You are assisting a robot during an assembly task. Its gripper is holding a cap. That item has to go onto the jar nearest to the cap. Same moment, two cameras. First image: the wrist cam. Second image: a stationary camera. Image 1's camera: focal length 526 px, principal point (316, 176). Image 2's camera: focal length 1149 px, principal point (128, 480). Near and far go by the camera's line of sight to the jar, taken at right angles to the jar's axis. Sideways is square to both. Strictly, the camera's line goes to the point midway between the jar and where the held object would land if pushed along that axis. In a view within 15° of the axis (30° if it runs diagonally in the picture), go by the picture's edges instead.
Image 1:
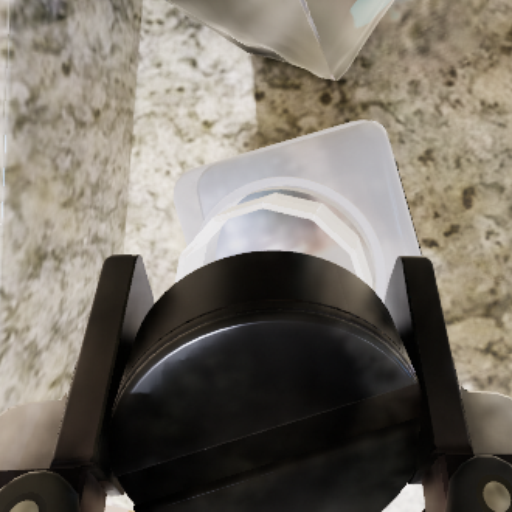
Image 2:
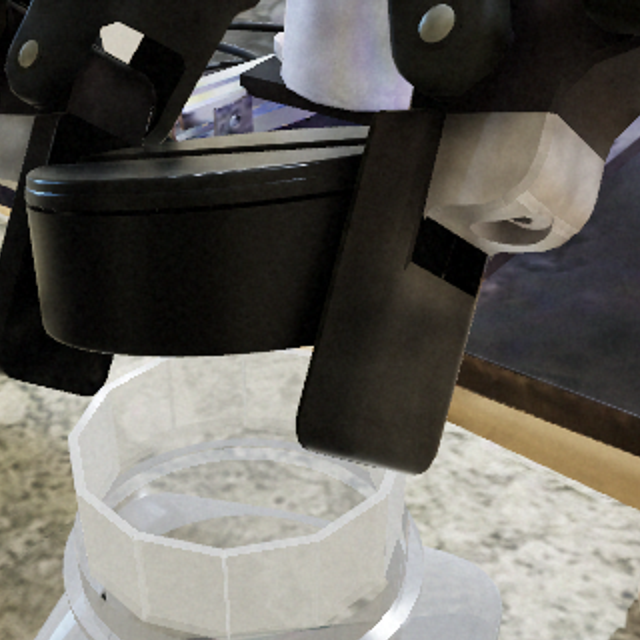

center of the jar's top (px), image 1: (268, 303)
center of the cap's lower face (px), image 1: (268, 365)
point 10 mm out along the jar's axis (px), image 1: (258, 319)
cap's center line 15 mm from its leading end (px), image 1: (271, 424)
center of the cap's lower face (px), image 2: (239, 306)
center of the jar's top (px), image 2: (234, 437)
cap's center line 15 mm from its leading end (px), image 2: (231, 193)
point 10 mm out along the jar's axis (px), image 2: (231, 379)
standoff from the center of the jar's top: 16 mm
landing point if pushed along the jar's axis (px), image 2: (243, 403)
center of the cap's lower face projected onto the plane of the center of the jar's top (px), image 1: (283, 333)
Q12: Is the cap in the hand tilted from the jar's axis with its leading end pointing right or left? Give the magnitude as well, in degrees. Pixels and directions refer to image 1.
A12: 19° left
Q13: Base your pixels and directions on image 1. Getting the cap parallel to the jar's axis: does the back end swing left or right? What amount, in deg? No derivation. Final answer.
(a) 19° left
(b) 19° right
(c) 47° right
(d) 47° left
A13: a
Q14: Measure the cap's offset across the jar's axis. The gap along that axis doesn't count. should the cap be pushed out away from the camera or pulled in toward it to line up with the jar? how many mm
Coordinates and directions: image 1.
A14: pulled in toward the camera, 5 mm
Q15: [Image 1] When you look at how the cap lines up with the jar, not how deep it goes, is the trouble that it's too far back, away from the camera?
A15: Yes
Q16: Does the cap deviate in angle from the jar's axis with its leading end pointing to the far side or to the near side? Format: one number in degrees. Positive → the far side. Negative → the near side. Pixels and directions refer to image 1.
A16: -7
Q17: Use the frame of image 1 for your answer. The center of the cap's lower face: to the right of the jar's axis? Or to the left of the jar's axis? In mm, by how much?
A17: 6 mm right
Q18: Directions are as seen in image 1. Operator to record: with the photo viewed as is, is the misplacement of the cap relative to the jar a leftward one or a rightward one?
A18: Rightward
